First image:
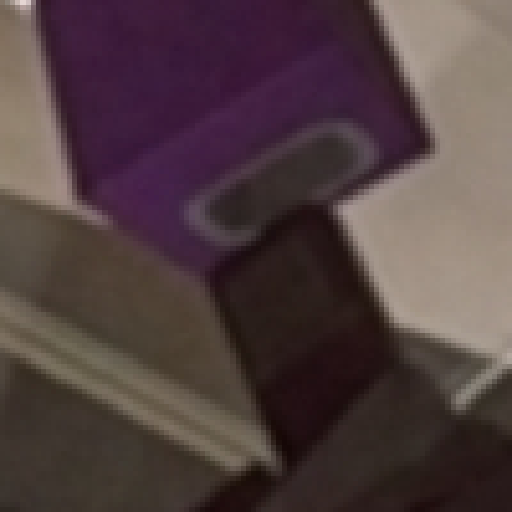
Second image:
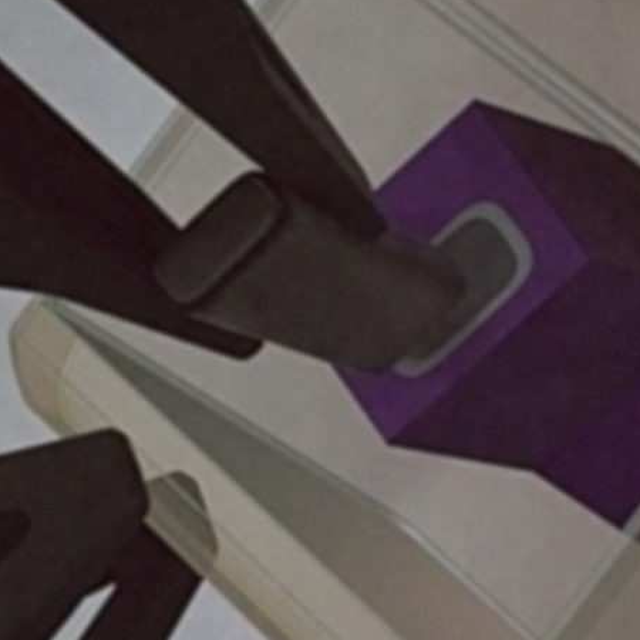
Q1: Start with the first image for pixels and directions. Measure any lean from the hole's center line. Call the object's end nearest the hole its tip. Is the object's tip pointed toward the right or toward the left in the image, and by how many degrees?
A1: Toward the left, 5°
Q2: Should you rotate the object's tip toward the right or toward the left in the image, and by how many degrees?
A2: Toward the right, 5°
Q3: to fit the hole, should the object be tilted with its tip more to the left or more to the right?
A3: right
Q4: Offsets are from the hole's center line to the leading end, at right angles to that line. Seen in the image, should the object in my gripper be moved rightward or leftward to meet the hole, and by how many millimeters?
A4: Rightward, 4 mm
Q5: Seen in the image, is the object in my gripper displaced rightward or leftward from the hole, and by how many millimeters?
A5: Leftward, 4 mm
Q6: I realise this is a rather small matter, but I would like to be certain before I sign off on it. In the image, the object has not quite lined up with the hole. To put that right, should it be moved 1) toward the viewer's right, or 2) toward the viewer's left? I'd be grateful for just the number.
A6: 1
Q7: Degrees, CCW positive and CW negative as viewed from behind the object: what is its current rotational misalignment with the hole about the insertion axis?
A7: 2°
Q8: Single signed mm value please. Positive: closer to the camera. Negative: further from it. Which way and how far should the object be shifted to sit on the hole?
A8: 3
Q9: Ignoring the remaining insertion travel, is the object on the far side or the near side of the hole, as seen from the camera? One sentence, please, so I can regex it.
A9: It is on the far side.
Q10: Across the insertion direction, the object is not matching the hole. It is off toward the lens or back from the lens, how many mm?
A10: Back from the lens, 3 mm.
